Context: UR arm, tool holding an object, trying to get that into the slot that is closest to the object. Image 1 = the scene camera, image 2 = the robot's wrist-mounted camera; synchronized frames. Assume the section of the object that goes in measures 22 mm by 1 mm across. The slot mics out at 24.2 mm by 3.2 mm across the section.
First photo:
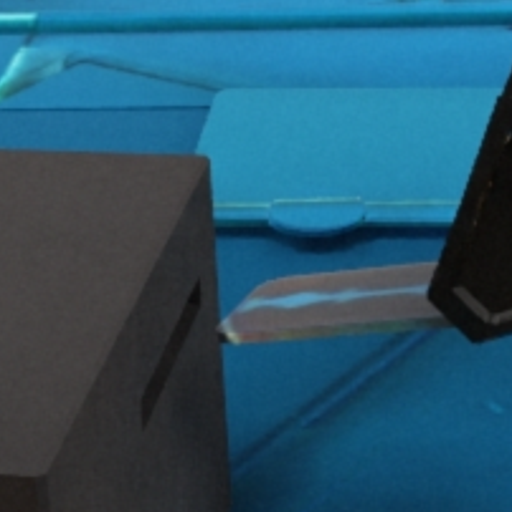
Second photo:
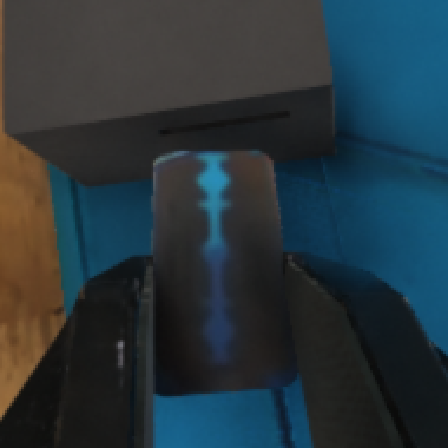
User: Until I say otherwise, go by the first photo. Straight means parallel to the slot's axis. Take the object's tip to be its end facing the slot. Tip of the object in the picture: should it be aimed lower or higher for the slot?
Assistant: higher

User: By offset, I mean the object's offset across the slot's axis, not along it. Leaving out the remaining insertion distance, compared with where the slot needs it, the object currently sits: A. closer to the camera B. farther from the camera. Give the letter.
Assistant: A

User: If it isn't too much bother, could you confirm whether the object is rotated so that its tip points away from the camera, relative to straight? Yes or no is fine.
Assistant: Yes

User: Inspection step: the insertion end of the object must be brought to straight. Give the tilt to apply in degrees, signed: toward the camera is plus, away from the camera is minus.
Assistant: 6.0°

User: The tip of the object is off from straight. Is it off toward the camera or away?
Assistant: away

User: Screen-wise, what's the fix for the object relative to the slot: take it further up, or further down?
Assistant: Take it further down on the screen.

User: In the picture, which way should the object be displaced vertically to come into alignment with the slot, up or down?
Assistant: Down

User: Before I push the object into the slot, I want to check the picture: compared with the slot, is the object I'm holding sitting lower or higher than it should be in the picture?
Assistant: higher
